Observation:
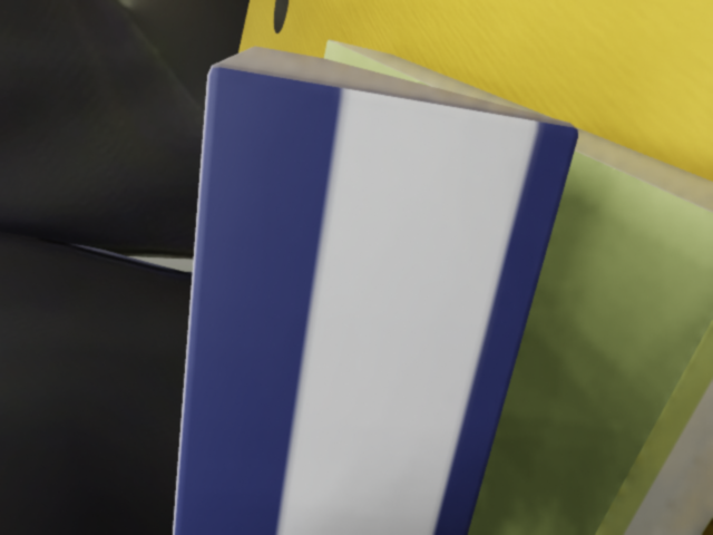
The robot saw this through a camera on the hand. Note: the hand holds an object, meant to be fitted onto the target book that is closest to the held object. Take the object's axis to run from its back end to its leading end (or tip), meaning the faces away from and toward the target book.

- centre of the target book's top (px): [380, 273]
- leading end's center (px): [330, 307]
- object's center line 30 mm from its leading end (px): [241, 300]
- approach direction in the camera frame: [0.91, 0.06, 0.41]
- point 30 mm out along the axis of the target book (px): [312, 269]
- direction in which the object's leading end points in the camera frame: [0.98, 0.10, 0.20]
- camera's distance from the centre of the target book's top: 24.2 cm
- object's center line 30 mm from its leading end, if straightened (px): [243, 304]
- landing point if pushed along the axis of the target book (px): [417, 310]
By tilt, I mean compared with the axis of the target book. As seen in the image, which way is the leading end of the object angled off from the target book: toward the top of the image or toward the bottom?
bottom
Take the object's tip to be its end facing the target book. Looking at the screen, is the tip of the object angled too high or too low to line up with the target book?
Too low
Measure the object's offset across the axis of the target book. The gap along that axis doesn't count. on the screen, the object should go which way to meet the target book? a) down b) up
b
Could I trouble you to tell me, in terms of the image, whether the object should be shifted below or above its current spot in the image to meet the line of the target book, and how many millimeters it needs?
Above, 14 mm
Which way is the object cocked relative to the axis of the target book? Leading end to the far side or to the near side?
near side
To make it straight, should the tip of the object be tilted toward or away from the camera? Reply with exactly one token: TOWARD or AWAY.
AWAY
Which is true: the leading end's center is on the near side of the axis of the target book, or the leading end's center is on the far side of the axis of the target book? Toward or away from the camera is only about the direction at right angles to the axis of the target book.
near side
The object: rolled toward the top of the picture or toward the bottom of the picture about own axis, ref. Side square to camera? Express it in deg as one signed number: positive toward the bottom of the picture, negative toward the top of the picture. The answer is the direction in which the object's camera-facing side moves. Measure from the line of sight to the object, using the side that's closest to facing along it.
24
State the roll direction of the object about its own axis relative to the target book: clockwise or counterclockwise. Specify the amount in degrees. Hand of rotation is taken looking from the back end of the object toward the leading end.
counterclockwise, 5°
